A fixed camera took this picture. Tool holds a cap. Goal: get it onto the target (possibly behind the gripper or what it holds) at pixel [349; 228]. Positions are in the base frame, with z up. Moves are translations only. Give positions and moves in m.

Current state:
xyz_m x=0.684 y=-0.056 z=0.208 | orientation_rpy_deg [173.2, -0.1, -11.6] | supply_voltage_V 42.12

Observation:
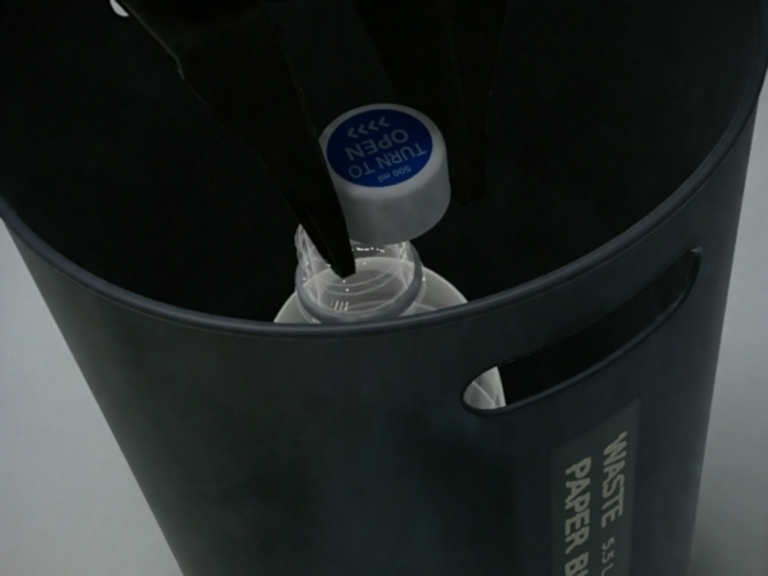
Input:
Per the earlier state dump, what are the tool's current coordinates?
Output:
x=0.684 y=-0.056 z=0.208

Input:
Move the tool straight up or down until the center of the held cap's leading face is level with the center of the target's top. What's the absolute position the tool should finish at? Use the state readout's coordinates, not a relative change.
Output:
x=0.684 y=-0.056 z=0.200
